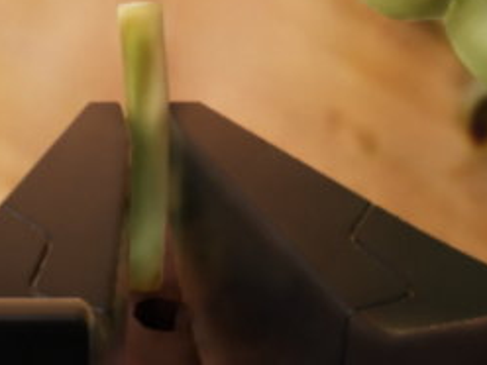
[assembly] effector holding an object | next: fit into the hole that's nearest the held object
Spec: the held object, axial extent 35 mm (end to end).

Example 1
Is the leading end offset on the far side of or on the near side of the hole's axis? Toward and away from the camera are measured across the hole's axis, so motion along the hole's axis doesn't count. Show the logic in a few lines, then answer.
Leading end at (141, 283), hole at (161, 314)
Gap along the axis ≈ 1.7 mm
Pushed straight in, it lands at (139, 295)
Its miss has a component of 15.0 px to the far side
Scale that way ≈ 5.18 px/mm
Offset = 15.0 / 5.18 = 2.9 mm
=> far side
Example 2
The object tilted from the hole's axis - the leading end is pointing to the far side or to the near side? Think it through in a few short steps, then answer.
If it were straight, the object would be seen about 55° from end-on
It's seen about 66° from end-on
Its tail end leans 66 - 55 = 11° to the far side, so its leading end points to the near side
=> near side
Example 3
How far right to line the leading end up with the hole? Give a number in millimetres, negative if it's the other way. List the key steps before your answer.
Leading end at (141, 283), hole at (161, 314)
Gap along the axis ≈ 1.7 mm
Pushed straight in, it lands at (139, 295)
Its miss has a component of 23.2 px left
Scale that way ≈ 8.39 px/mm
Offset = 23.2 / 8.39 = 2.8 mm
=> +2.8
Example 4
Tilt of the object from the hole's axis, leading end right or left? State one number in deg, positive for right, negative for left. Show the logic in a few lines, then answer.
Leading end at (141, 283)
30 mm back along its center line: (141, 41)
If it were straight, that would be at (163, 56)
The difference has a component of 25.7 px left
At about 8.73 px/mm, that's 25.7 / 8.73 = 2.9 mm
Its tail end leans asin(2.9 / 30) = 6° that way, so its leading end points right
=> +6
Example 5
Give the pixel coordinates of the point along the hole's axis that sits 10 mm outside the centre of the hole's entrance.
(169, 241)
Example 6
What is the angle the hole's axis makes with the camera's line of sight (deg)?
53 degrees
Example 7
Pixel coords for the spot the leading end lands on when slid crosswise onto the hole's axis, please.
(162, 302)
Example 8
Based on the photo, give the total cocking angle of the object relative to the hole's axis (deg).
13 degrees
